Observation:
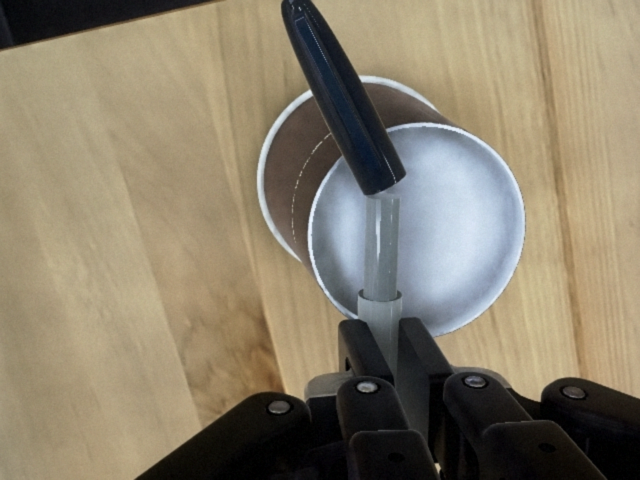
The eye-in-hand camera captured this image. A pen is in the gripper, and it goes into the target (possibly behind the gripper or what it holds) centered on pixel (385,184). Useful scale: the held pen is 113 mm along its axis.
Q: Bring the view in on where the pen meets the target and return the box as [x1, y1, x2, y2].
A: [340, 140, 500, 300]
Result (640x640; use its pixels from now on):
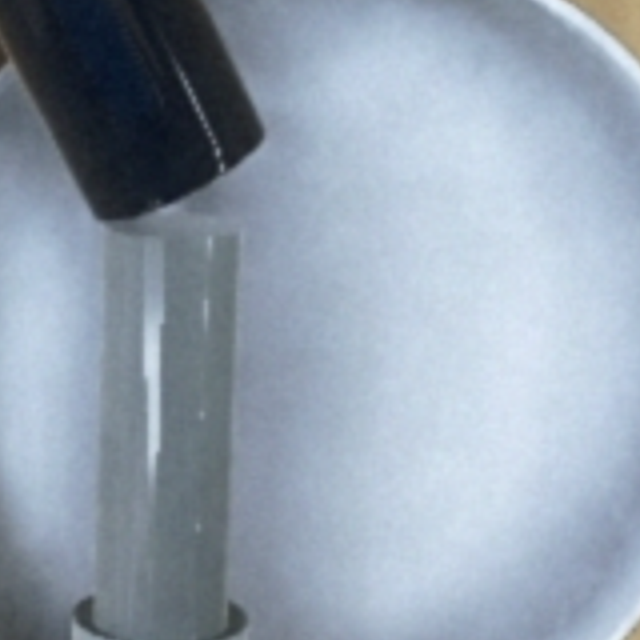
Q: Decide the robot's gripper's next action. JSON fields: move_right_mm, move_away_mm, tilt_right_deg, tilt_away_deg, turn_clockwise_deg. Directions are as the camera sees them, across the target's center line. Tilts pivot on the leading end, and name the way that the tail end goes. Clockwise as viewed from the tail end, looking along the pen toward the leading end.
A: {"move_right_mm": 1.8, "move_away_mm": -0.1, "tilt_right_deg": 28, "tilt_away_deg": 2, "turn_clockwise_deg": 0}
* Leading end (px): (172, 225)
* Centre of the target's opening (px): (180, 176)
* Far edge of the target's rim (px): (172, 161)
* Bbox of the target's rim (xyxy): [107, 136, 254, 216]
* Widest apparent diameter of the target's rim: 163 px
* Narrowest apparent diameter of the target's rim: 35 px
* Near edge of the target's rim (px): (189, 192)
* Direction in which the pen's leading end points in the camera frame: [0.01, -0.97, -0.25]
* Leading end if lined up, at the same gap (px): (198, 212)
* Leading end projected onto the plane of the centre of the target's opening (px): (154, 189)
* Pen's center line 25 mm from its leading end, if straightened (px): (337, 549)
